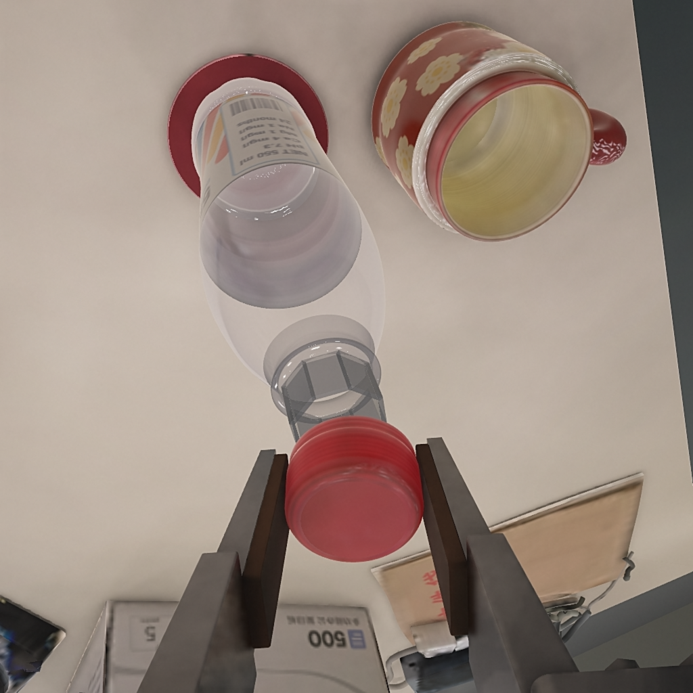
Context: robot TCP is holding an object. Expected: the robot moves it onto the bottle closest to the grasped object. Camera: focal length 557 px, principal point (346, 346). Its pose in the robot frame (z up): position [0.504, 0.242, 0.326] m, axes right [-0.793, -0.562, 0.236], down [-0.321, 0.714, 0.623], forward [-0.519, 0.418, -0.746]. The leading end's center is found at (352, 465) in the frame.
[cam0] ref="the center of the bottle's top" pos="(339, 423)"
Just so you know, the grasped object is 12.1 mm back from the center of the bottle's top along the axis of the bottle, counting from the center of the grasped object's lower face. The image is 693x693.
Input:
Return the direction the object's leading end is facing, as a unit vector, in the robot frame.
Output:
[-0.28, 0.02, -0.96]
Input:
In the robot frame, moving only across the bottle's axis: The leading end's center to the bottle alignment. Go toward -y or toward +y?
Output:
-y
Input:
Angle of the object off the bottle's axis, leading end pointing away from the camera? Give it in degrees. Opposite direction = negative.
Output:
+13
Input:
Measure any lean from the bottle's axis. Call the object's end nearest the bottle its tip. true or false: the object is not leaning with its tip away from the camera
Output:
false
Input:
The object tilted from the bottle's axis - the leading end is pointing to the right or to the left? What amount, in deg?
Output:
10 degrees right
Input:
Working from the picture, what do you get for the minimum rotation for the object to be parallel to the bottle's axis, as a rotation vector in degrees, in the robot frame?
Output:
[-1, -16, 0]
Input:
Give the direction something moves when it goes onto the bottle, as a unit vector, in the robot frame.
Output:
[0.00, 0.00, -1.00]
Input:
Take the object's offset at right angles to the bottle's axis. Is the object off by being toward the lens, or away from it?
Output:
Away from the lens, 2.8 mm.
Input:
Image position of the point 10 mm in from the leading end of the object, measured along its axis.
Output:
(353, 494)
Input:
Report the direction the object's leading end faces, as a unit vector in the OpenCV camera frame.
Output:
[-0.01, -0.49, 0.87]
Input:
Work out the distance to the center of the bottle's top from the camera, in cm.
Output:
14.8 cm
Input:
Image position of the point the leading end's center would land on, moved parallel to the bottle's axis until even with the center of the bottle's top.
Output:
(341, 430)
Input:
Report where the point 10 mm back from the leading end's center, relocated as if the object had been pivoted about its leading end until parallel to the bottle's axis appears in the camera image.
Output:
(363, 498)
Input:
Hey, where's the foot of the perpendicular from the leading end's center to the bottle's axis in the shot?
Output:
(350, 458)
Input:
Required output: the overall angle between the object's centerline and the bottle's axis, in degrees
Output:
16
